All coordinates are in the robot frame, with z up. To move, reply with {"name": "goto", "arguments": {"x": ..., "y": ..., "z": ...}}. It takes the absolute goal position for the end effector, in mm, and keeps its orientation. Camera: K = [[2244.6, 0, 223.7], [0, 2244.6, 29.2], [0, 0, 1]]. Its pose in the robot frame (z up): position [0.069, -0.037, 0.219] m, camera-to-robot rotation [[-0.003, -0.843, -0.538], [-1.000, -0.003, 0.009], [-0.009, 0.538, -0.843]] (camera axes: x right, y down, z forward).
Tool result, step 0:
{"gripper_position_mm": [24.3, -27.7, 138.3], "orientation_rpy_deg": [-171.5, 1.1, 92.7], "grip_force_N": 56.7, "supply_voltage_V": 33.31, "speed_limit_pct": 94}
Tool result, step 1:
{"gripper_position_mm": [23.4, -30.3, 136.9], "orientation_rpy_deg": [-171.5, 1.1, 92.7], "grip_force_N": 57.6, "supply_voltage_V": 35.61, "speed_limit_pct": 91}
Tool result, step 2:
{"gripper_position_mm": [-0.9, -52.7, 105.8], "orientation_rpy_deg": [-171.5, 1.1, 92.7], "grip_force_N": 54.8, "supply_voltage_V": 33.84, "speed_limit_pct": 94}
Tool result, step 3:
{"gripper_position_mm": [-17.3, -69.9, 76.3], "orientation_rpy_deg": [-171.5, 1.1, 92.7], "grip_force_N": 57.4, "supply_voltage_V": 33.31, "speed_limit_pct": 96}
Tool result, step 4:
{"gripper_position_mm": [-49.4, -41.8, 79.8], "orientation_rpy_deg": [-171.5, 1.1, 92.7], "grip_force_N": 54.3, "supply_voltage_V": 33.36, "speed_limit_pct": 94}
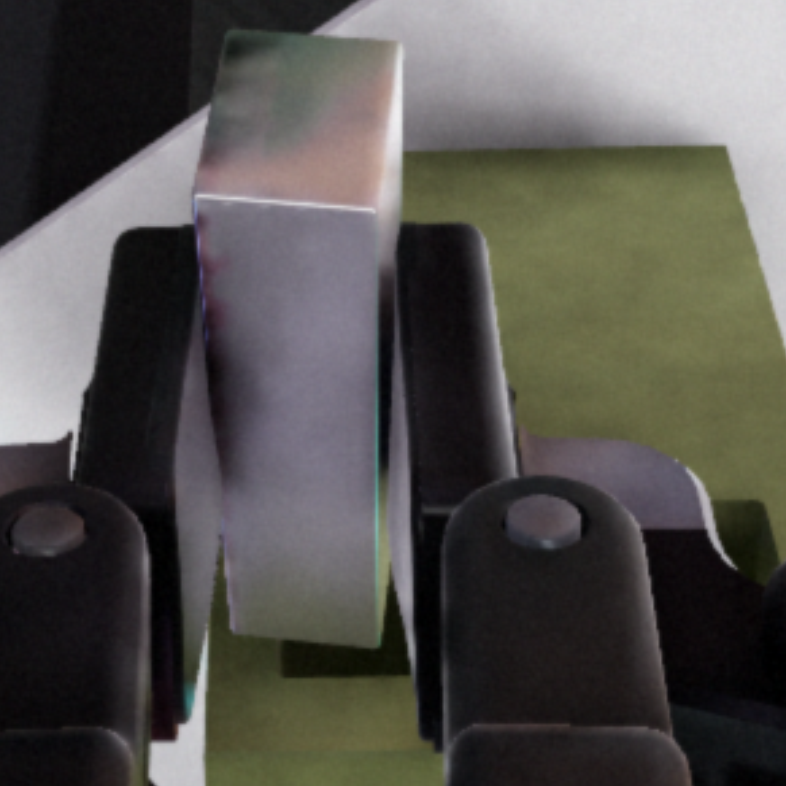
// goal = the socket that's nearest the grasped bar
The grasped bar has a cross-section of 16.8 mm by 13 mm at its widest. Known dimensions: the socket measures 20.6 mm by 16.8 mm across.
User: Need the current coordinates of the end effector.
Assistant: [-49.4, -41.8, 79.8]
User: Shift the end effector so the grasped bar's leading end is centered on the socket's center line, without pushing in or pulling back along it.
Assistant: {"name": "goto", "arguments": {"x": -49.2, "y": -46.5, "z": 78.2}}
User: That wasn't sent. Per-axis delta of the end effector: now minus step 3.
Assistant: [-32.1, 28.1, 3.5]
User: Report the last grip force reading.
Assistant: 54.3 N
